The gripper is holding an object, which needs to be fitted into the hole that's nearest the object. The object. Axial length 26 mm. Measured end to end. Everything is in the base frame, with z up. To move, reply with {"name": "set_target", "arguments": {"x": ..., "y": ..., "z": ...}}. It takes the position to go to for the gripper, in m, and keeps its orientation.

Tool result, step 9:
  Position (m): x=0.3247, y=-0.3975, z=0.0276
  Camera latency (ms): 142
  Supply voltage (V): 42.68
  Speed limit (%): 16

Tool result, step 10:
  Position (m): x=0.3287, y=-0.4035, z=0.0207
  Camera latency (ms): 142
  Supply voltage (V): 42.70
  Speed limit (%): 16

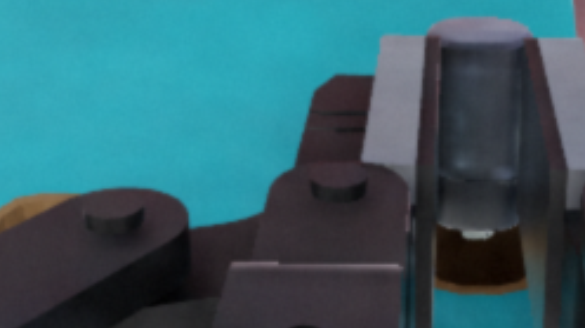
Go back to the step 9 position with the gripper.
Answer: {"name": "set_target", "arguments": {"x": 0.3247, "y": -0.3975, "z": 0.0276}}
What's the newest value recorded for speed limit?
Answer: 16%
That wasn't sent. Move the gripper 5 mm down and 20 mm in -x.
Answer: {"name": "set_target", "arguments": {"x": 0.3087, "y": -0.4035, "z": 0.0157}}
